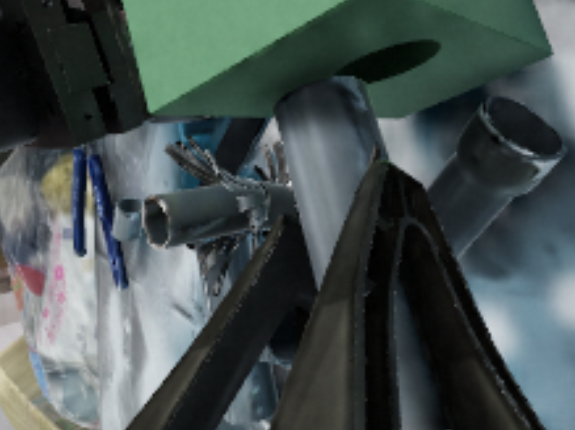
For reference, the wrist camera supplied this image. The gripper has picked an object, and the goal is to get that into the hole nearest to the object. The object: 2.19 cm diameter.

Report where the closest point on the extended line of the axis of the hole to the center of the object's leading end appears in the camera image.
(389, 75)
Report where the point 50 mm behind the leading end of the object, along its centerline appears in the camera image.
(381, 318)
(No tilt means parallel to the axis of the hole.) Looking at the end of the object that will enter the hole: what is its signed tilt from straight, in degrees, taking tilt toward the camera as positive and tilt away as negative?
-8°
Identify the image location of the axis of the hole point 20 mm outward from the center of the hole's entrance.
(412, 147)
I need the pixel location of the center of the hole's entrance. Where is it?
(385, 64)
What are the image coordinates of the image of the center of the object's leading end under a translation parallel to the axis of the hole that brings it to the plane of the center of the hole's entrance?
(316, 84)
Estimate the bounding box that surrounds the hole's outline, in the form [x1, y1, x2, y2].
[330, 40, 440, 86]
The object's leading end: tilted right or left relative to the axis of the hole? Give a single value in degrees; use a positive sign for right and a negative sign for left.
0
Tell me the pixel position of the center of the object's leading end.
(319, 95)
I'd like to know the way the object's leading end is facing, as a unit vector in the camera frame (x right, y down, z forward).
[-0.25, -0.91, 0.33]
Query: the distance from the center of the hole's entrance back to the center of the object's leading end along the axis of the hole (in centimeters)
0.3 cm
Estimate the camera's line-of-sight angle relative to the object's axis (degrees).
67°
